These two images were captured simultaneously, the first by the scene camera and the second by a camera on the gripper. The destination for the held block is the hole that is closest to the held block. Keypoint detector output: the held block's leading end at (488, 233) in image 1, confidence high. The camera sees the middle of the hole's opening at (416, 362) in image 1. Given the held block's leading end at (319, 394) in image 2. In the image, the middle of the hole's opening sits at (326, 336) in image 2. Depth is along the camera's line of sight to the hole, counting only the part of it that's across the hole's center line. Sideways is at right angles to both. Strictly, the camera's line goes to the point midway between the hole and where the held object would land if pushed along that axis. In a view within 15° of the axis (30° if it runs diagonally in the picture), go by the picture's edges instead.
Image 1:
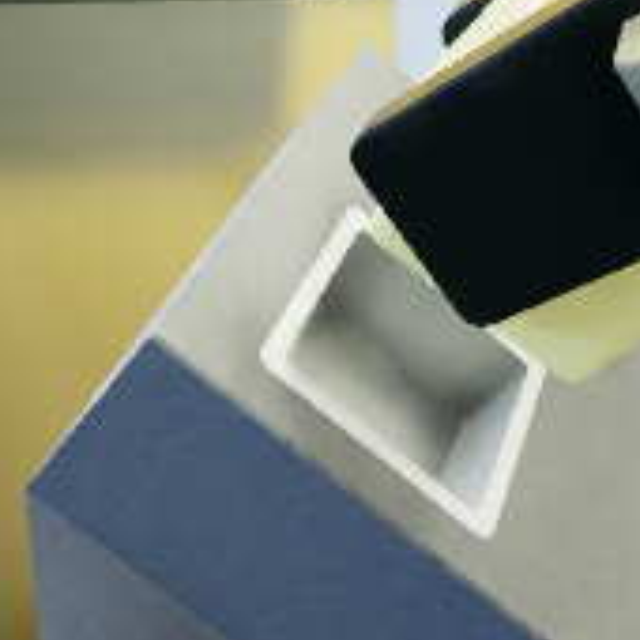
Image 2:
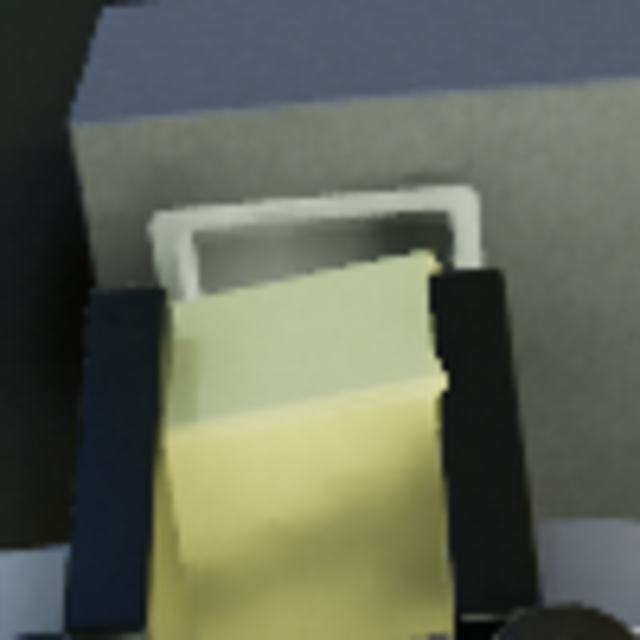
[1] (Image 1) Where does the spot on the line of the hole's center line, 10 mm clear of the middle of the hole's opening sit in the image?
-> (470, 315)

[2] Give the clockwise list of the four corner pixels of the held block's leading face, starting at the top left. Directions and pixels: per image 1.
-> (410, 86), (593, 229), (573, 393), (360, 238)

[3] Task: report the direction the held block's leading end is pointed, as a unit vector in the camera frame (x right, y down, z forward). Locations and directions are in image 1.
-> [-0.55, 0.46, 0.70]

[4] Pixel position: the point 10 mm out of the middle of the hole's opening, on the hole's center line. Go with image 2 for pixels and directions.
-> (327, 387)

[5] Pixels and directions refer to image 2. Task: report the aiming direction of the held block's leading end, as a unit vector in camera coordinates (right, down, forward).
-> [-0.04, -0.54, 0.84]

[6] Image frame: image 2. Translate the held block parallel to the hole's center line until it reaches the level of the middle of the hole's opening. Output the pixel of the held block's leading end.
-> (319, 292)

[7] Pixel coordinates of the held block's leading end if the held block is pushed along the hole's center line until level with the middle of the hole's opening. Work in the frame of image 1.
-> (380, 335)

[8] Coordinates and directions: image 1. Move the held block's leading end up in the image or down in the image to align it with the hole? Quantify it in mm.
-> Down, 5.2 mm

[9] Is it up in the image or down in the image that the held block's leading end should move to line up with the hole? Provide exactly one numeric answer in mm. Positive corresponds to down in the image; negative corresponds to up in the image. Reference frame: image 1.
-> 5.2

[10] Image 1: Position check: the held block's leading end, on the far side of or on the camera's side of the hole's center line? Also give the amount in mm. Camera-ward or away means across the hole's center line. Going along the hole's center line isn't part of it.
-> Camera's side, 1.5 mm

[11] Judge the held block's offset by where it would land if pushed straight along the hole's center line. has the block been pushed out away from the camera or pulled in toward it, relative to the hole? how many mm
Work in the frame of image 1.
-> pulled in toward the camera, 1.5 mm

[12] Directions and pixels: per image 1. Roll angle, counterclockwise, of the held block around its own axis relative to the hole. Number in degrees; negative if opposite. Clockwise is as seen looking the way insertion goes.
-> 8

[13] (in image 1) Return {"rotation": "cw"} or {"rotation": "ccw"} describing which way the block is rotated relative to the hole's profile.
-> {"rotation": "ccw"}
